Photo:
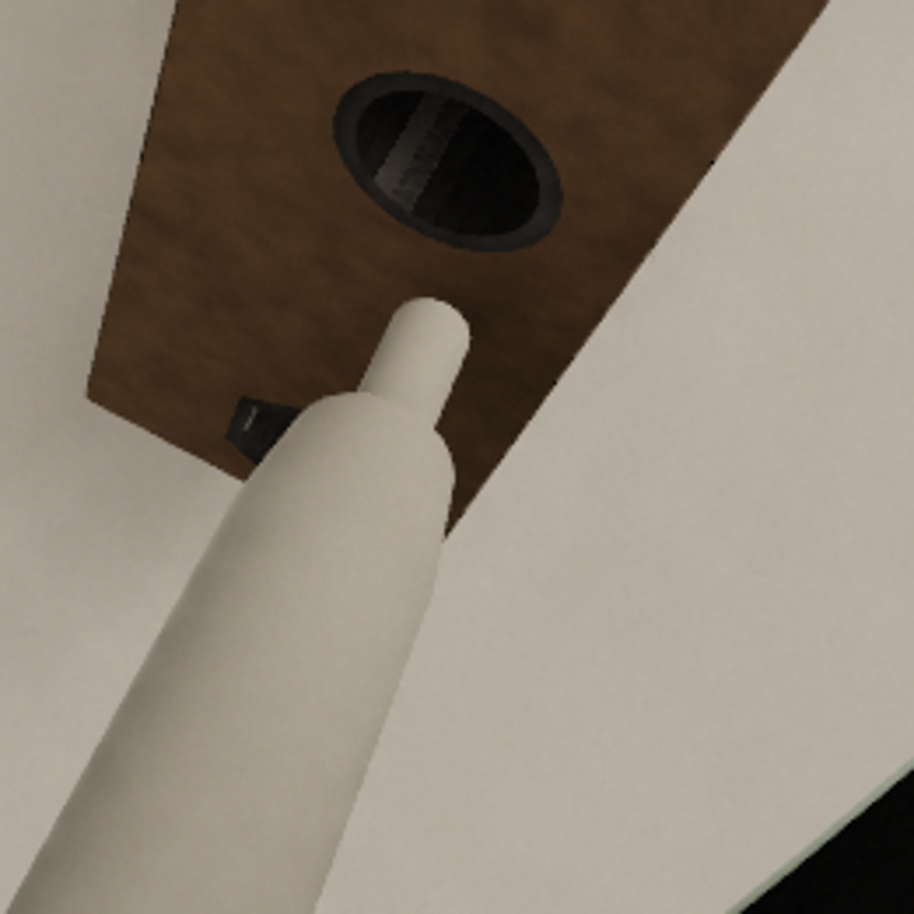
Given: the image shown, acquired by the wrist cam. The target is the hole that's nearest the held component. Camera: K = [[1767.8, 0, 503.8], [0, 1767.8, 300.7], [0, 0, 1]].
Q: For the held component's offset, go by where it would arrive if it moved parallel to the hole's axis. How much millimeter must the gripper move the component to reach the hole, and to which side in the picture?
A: 4.5 mm to the left
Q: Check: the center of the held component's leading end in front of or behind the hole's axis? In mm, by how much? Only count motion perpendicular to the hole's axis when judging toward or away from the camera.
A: in front, 4.5 mm
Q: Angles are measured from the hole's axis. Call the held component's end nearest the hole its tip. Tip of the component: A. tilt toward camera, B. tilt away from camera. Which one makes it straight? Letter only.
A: A
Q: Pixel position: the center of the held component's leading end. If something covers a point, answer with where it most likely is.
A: (430, 332)
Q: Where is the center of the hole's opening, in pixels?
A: (446, 166)
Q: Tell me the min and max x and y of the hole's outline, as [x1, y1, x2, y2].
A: [355, 90, 540, 236]
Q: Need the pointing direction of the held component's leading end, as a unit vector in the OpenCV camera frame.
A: [0.22, -0.53, 0.82]
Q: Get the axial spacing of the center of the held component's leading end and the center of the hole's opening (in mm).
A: 16.0 mm
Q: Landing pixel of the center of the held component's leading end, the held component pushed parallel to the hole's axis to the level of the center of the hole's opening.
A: (521, 161)
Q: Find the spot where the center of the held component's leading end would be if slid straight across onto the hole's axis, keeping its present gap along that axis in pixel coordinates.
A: (352, 332)
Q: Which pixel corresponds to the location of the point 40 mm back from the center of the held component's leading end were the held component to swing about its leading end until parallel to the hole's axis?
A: (124, 911)
